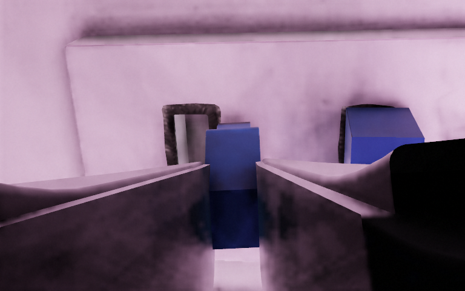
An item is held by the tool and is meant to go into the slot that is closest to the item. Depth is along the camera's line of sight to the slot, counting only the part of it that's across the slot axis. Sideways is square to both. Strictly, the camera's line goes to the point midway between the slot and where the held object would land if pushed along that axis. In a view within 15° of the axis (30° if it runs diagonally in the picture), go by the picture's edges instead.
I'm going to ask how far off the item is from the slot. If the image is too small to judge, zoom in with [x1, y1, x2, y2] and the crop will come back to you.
[120, 51, 360, 291]
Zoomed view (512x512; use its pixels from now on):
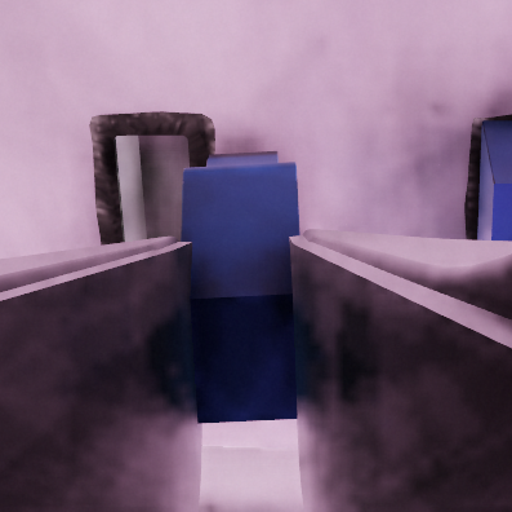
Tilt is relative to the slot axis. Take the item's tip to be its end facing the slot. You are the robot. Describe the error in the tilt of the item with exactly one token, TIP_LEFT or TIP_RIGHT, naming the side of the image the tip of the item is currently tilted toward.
TIP_LEFT
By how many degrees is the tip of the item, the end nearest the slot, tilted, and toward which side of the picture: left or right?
4° to the left
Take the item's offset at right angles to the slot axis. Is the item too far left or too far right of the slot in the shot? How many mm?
Right, 9 mm
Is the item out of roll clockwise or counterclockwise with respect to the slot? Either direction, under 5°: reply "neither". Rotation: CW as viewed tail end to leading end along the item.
neither
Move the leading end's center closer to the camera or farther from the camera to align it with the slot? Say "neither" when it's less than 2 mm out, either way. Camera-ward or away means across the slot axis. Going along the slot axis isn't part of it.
Farther
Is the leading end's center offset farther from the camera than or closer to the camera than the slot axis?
Closer
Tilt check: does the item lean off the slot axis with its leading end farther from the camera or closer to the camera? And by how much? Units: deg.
9° farther
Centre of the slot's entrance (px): [157, 228]
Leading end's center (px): [248, 248]
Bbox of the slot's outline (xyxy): [112, 134, 200, 316]
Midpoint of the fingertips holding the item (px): [238, 284]
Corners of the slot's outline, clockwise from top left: [112, 134], [188, 134], [200, 316], [129, 315]
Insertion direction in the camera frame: [0.13, -0.38, 0.92]
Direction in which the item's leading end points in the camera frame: [0.02, -0.26, 0.96]
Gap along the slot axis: 4 mm
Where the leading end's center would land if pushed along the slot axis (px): [253, 230]
